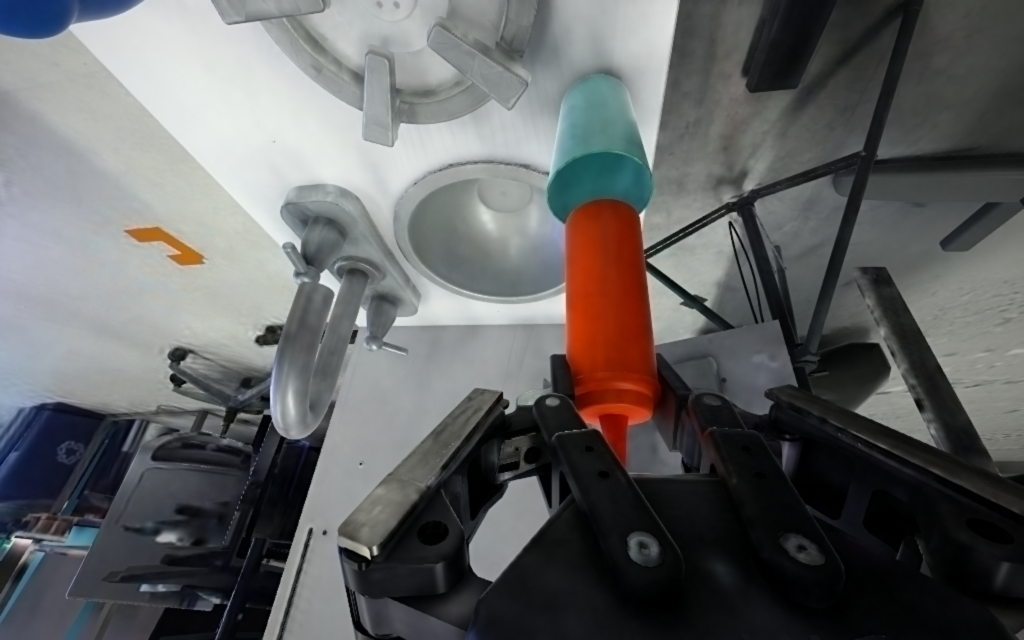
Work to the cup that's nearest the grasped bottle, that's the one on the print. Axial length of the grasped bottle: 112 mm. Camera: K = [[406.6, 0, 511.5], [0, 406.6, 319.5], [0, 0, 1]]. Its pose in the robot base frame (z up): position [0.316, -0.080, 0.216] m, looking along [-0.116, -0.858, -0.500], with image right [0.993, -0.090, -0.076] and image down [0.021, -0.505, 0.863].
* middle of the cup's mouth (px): (598, 195)
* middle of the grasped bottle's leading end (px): (601, 224)
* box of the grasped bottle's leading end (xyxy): [565, 197, 640, 248]
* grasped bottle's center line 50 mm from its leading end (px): (607, 315)
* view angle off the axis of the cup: 43 degrees
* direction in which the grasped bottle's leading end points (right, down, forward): [0.06, -0.87, 0.49]
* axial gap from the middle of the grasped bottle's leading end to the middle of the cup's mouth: 8 mm
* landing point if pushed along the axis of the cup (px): (601, 213)
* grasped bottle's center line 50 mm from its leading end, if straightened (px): (606, 314)
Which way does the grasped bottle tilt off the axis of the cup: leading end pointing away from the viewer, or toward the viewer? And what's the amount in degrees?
0 degrees
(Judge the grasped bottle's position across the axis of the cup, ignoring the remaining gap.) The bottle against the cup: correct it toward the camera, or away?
toward the camera
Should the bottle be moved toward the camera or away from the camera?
toward the camera
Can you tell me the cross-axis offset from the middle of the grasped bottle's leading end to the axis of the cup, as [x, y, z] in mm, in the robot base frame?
[-2.3, 11.2, 0.0]
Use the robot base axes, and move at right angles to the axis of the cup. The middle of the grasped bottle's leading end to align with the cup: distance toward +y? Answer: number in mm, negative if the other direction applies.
11
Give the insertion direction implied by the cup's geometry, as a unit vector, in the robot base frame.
[0.00, 0.00, -1.00]
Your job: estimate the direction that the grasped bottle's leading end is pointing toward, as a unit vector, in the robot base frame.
[-0.01, 0.01, -1.00]
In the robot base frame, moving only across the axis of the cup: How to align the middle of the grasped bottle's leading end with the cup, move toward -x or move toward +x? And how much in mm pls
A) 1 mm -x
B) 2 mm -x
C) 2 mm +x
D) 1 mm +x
B
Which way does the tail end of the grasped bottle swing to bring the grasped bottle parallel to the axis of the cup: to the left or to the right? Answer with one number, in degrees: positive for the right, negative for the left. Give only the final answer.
-1
